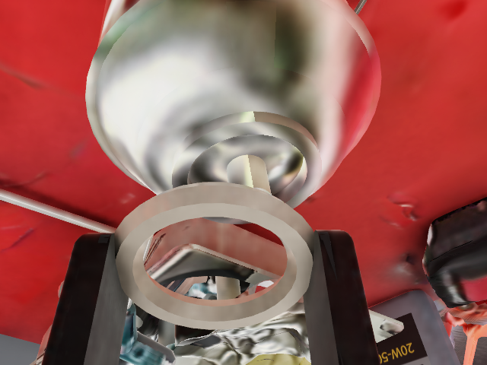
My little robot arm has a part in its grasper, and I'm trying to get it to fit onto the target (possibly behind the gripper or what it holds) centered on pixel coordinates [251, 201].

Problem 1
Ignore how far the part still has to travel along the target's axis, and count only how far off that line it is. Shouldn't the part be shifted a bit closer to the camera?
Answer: Yes

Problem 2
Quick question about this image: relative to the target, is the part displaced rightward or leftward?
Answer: It's displaced leftward.

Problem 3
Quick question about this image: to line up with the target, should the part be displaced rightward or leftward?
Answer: It should be displaced rightward.

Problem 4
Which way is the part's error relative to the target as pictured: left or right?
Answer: Left

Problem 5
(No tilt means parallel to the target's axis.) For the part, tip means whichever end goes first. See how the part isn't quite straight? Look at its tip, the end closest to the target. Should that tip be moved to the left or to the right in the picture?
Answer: Left

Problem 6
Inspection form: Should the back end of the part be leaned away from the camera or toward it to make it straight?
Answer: The back end should be leaned 9° away from the camera.

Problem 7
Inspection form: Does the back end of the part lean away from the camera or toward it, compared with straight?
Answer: The back end leans 9° toward the camera.

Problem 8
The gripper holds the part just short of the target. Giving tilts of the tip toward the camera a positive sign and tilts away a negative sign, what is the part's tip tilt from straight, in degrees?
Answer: -9°
